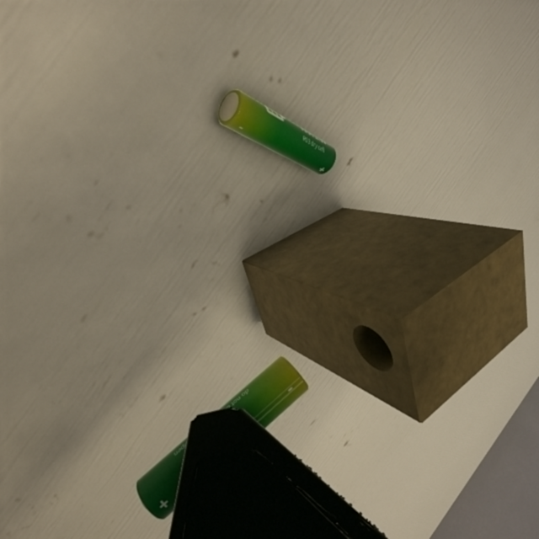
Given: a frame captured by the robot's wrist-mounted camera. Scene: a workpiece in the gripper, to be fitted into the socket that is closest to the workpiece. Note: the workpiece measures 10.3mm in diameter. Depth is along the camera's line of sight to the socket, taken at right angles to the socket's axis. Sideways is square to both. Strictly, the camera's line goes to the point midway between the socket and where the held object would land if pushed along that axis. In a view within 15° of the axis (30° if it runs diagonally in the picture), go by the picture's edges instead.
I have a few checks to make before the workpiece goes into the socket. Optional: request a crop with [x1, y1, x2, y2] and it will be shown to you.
[150, 250, 410, 510]
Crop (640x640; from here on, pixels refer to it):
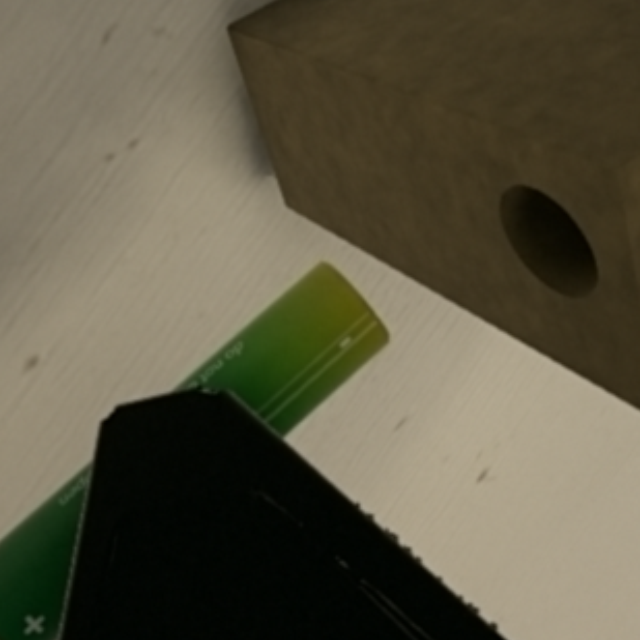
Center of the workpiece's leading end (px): [359, 296]

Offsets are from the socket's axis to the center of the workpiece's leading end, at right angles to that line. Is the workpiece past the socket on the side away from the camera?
Yes

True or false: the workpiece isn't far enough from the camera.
False
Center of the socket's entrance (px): [546, 241]
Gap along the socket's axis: 20 mm
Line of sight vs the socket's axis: 59°

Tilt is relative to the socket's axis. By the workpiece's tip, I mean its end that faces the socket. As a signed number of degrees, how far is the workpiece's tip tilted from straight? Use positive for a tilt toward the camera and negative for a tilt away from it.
+17°
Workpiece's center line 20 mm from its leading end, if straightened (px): [188, 416]
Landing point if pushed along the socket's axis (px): [504, 195]

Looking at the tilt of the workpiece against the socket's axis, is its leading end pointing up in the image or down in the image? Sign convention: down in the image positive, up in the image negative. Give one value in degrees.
-6

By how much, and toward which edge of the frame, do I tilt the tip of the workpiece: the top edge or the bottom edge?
6° toward the bottom edge
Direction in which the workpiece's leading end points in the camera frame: [0.76, -0.63, 0.18]
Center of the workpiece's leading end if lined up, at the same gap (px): [401, 349]
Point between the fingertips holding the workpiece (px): [274, 408]
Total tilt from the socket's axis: 18°
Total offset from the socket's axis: 6 mm
